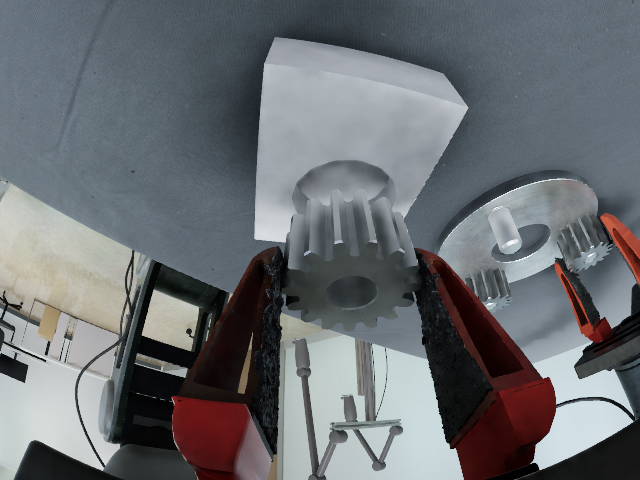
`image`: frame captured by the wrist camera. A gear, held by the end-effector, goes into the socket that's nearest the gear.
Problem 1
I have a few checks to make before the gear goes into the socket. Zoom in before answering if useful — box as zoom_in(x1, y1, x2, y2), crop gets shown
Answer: zoom_in(140, 60, 470, 390)
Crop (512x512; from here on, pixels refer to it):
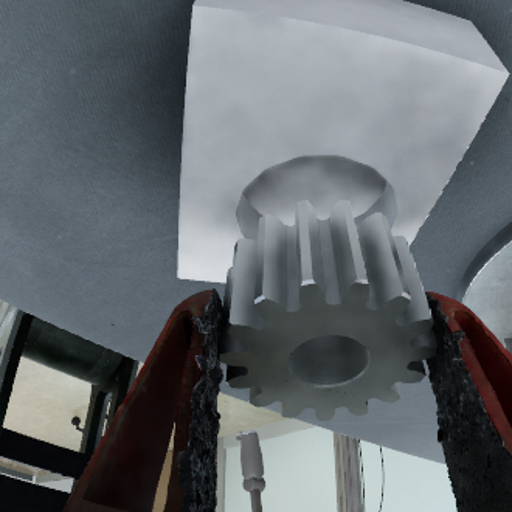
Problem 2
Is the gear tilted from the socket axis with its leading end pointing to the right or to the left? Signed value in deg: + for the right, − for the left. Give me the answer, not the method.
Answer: -1.2
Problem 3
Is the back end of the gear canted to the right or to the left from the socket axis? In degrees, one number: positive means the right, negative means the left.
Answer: 1.2
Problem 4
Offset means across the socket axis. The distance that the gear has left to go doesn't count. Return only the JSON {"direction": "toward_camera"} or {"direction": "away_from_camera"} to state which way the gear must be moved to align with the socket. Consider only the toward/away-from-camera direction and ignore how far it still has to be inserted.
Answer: {"direction": "away_from_camera"}
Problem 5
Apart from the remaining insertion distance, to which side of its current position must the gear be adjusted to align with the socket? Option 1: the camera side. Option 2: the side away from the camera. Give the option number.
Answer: 2
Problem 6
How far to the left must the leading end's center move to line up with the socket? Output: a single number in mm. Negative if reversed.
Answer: -0.3
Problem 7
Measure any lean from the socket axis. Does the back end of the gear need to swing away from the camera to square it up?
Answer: Yes
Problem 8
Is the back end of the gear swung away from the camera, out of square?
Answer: No
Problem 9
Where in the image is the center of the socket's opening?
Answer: (317, 217)
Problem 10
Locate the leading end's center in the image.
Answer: (320, 277)
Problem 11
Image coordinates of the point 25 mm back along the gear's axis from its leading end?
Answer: (329, 362)
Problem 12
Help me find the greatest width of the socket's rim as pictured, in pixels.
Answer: 161 px
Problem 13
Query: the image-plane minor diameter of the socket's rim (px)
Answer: 109 px
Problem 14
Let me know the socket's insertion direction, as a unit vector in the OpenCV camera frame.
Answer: [-0.01, -0.82, 0.57]
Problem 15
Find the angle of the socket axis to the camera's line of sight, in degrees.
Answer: 47.7°
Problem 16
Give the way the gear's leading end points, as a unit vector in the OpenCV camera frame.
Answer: [0.00, -0.66, 0.75]
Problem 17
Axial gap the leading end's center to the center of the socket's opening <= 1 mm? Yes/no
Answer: No
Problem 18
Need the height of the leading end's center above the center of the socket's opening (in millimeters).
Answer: 23.9 mm
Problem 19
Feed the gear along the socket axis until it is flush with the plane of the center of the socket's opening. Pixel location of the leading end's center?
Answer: (315, 201)
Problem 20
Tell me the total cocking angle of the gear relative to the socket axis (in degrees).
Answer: 13.9°
